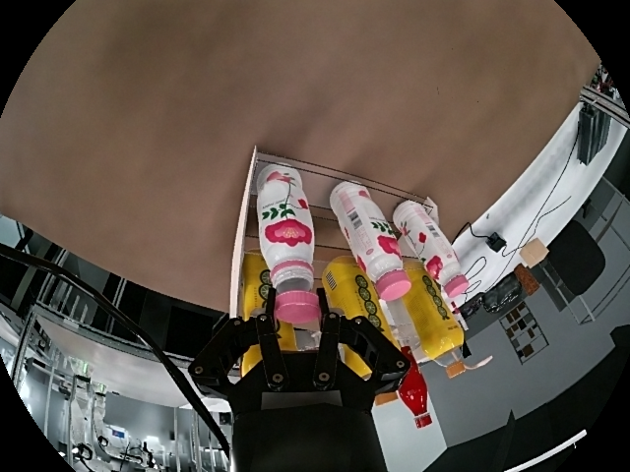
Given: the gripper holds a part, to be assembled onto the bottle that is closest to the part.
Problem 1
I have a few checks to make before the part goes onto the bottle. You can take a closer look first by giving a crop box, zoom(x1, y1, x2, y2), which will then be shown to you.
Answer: zoom(240, 230, 340, 330)
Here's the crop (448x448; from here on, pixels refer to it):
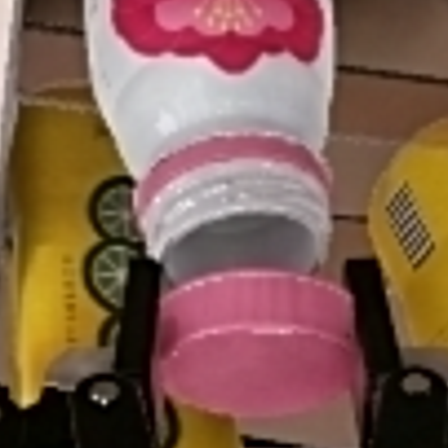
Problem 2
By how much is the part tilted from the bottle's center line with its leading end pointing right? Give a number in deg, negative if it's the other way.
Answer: 6.9
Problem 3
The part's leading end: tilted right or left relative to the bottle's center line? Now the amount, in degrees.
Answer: right, 6.9°
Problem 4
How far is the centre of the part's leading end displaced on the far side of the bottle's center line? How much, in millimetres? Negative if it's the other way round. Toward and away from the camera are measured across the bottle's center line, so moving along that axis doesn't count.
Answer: 3.9
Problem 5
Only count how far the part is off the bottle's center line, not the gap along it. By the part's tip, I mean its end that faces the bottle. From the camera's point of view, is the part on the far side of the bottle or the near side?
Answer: The far side
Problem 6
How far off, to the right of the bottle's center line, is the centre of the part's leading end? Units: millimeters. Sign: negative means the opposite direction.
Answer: 0.4
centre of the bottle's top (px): (243, 259)
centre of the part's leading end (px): (256, 323)
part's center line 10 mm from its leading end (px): (258, 368)
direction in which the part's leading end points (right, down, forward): [-0.07, -0.70, 0.71]
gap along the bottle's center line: 12.9 mm
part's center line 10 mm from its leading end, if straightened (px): (264, 367)
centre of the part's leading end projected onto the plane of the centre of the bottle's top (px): (247, 270)
